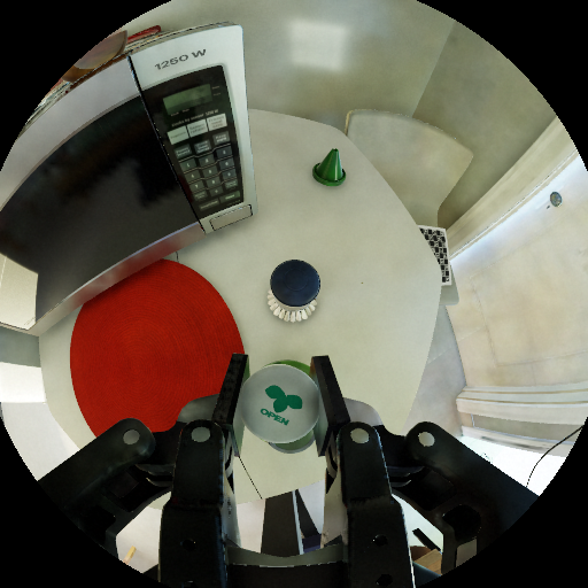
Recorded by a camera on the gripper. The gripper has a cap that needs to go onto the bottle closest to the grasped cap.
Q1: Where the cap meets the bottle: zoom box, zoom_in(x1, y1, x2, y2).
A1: zoom_in(120, 270, 350, 500)
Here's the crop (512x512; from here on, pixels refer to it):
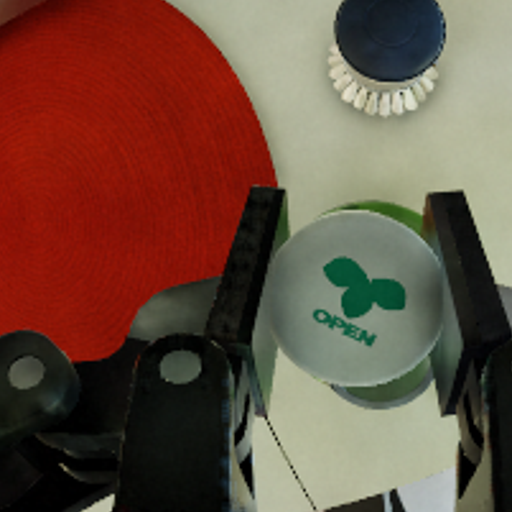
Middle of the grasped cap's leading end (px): (354, 285)
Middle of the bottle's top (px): (380, 357)
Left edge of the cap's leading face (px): (276, 283)
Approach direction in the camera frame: [-0.06, 0.30, 0.95]
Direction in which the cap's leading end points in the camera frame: [-0.08, 0.30, 0.95]
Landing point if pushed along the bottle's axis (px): (354, 280)
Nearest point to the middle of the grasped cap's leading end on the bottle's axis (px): (382, 368)
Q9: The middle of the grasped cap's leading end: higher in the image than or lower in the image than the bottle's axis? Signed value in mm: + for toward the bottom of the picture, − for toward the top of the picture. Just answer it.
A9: -17.1
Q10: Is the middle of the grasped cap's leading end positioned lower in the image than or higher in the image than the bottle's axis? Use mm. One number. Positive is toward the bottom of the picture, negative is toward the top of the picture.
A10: -17.1
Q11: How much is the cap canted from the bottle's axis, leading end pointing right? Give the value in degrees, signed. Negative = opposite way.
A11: -1
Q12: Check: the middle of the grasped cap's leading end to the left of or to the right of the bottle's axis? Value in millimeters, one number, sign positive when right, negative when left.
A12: -5.3
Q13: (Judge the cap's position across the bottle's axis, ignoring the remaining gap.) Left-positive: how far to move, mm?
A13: -5.3 mm
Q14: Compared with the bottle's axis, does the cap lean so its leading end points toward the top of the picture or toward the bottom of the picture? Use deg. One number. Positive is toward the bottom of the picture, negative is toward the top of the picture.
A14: 0
